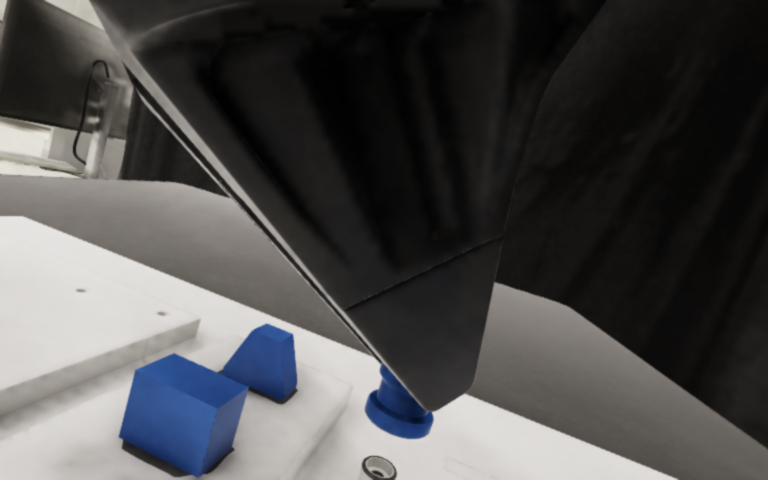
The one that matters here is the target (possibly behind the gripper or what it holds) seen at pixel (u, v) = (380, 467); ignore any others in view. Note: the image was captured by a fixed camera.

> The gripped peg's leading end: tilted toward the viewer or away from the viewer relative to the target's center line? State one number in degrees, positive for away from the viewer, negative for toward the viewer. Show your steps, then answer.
If it were straight, the gripped peg would be seen about 62° from end-on
It's seen about 65° from end-on
Its upper end leans 65 - 62 = 3° away from the viewer, so its leading end points toward the viewer
=> -3
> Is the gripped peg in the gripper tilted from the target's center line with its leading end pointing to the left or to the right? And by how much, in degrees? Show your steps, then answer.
Leading end at (396, 419)
10 mm back along its center line: (411, 375)
If it were straight, that would be at (411, 376)
The difference has a component of 0.7 px to the left
At about 4.93 px/mm, that's 0.7 / 4.93 = 0.1 mm
Its upper end leans asin(0.1 / 10) = 1° that way, so its leading end points to the right
=> Right, 1°
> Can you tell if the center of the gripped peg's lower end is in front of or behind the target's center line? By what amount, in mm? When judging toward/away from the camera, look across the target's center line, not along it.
In front, 7.5 mm
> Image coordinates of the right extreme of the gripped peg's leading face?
(429, 432)
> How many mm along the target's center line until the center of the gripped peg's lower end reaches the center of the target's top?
16.1 mm
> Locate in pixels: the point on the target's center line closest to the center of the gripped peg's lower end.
(401, 403)
